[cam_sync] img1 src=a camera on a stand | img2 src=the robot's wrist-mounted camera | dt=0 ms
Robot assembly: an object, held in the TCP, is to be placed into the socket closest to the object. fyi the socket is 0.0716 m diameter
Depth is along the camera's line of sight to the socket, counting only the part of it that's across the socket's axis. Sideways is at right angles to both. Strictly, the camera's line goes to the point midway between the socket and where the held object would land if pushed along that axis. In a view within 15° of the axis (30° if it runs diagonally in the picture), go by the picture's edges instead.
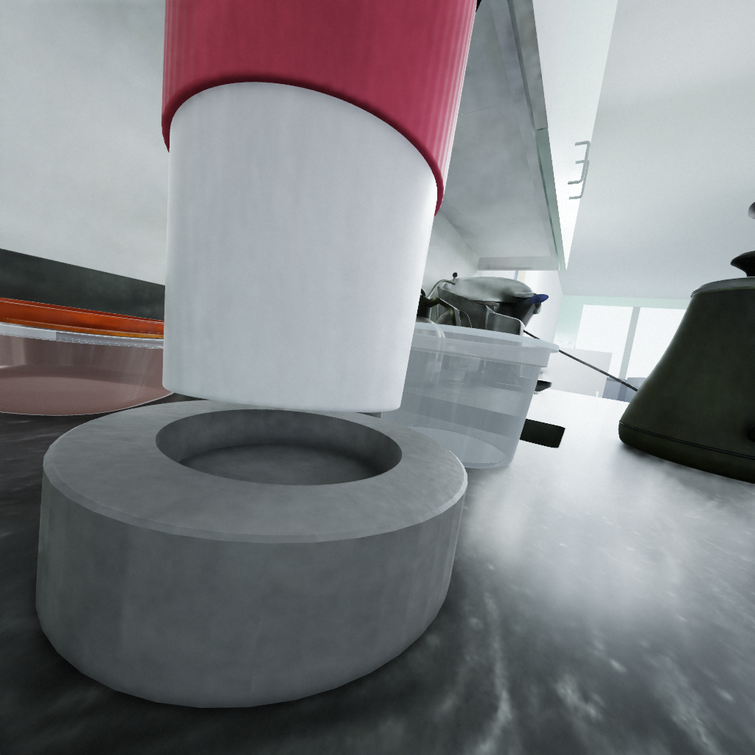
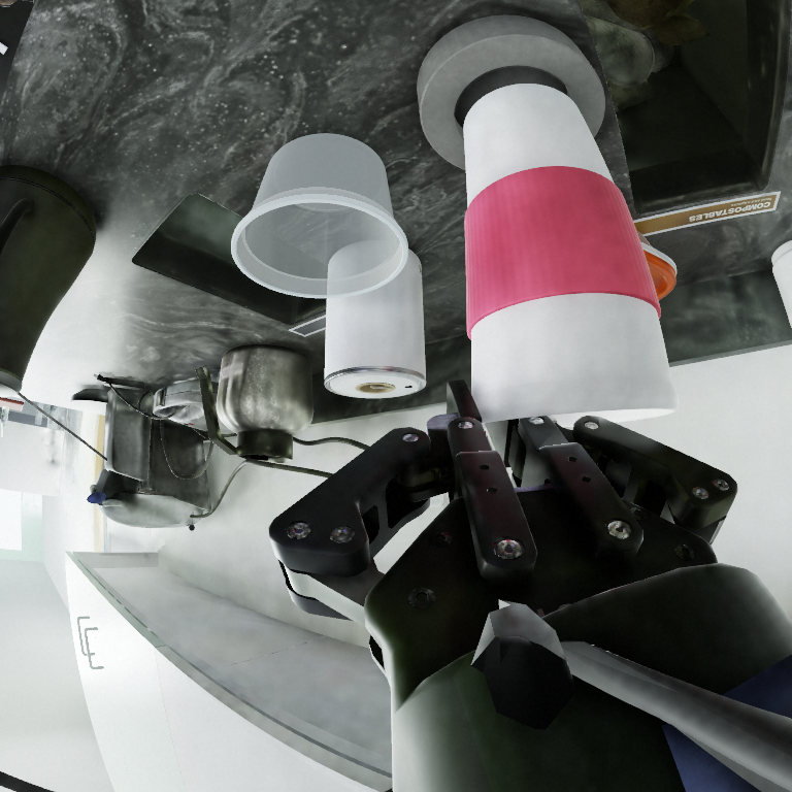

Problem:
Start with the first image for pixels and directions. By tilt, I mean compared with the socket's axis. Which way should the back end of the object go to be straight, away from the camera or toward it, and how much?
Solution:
Toward the camera, 5.5 degrees.

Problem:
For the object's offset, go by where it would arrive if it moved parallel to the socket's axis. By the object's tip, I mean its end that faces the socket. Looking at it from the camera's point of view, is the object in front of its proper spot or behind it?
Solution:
front

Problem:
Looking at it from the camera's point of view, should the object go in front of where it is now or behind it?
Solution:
behind

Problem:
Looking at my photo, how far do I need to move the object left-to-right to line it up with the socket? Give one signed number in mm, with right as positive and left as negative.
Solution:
+1.3 mm
